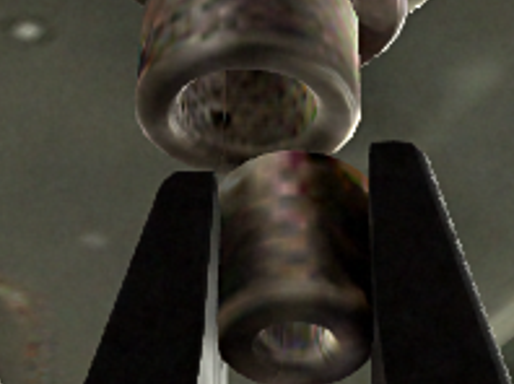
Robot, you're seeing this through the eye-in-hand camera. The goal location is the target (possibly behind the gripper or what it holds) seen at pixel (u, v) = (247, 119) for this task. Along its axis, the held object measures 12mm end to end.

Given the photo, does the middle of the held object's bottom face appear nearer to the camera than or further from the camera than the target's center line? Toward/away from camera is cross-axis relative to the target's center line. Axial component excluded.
further
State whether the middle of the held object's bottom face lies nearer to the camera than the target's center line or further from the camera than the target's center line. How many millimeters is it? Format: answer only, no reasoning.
2.3 mm further
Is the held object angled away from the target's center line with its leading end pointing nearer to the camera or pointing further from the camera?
further
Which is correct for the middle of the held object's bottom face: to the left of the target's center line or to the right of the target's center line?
right
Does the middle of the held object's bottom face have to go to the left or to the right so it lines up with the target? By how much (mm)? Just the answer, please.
3.4 mm left
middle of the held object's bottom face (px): (296, 194)
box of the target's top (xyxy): [134, 49, 360, 184]
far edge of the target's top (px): (248, 184)
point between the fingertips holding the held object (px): (293, 200)
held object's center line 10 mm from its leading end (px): (297, 317)
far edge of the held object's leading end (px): (295, 242)
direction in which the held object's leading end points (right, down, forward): [0.00, -0.69, 0.72]
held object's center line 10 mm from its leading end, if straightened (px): (297, 321)
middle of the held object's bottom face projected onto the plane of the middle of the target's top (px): (295, 138)
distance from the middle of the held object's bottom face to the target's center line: 4.1 mm
